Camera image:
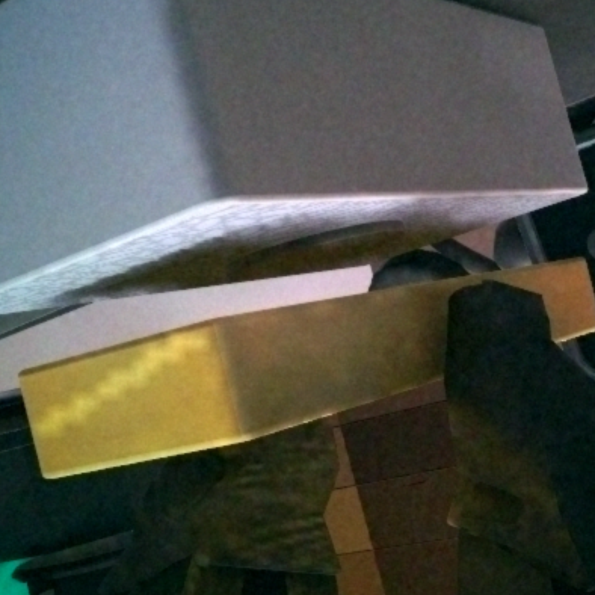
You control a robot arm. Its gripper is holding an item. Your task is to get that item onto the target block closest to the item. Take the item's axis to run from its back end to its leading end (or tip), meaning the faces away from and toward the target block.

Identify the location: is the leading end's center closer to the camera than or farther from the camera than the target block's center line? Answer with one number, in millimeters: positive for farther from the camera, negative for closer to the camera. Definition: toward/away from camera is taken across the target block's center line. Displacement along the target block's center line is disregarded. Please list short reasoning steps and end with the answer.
Leading end at (355, 298), target block at (317, 257)
Gap along the axis ≈ 4.4 mm
Pushed straight on, it lands at (345, 260)
Its miss has a component of 10.2 px farther from the camera
Scale that way ≈ 0.94 px/mm
Offset = 10.2 / 0.94 = 10.9 mm
Final answer: 10.9
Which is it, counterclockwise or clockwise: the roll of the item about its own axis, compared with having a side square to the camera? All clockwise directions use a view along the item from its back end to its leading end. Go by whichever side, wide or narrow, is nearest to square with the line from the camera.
counterclockwise
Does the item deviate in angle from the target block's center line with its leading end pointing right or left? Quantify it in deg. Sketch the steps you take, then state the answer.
Leading end at (355, 298)
10 mm back along its center line: (375, 384)
If it were straight, that would be at (378, 384)
The difference has a component of 3.1 px left
At about 8.93 px/mm, that's 3.1 / 8.93 = 0.3 mm
Its back end leans asin(0.3 / 10) = 2° that way, so its leading end points right
Final answer: 2 degrees right
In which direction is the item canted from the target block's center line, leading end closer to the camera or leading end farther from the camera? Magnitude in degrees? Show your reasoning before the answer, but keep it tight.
If it were straight, the item would be seen about 86° from end-on
It's seen about 88° from end-on
Its back end leans 88 - 86 = 2° farther from the camera, so its leading end points closer to the camera
Final answer: 2 degrees closer
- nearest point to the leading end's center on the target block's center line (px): (328, 298)
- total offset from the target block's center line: 11.2 mm
